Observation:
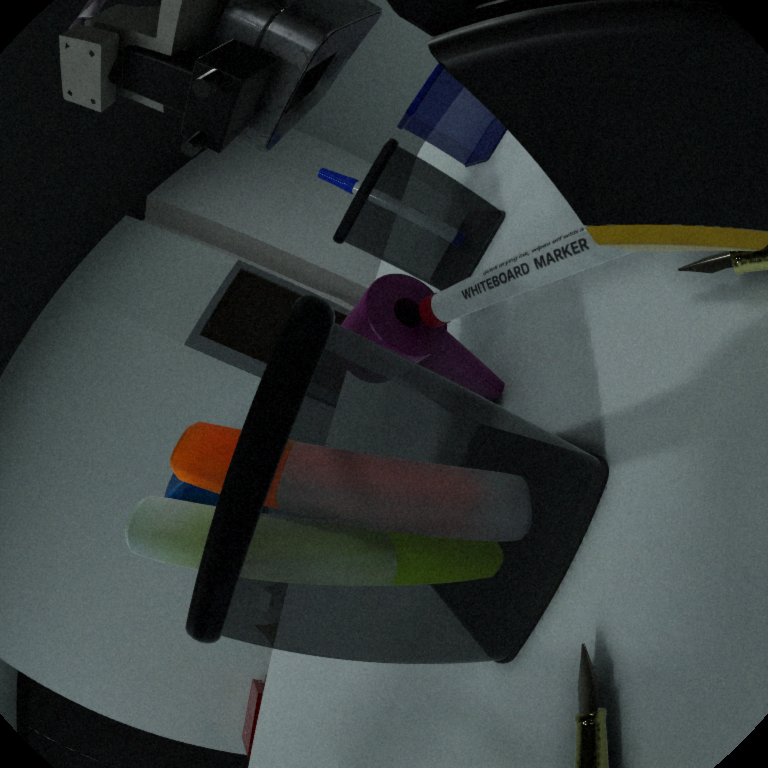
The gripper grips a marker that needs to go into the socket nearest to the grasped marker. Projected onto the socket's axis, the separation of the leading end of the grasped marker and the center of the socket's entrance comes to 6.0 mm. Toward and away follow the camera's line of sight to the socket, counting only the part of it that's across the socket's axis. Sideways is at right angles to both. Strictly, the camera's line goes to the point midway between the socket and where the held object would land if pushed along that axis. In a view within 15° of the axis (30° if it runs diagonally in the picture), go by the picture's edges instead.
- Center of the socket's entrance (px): x=409, y=312
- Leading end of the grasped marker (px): x=430, y=312
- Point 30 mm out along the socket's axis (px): x=448, y=275
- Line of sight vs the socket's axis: 41 deg
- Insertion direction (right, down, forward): [-0.42, 0.28, 0.87]
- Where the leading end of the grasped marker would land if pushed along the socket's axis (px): x=423, y=318
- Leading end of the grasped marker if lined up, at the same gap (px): x=415, y=306
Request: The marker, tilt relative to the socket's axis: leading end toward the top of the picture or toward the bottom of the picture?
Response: Up
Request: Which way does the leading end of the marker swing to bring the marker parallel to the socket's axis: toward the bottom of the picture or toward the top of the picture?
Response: Down
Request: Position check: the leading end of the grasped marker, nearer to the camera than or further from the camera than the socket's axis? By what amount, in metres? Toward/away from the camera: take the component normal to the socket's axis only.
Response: Further, 0.0037 m
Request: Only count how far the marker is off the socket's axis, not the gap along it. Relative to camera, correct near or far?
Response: Near
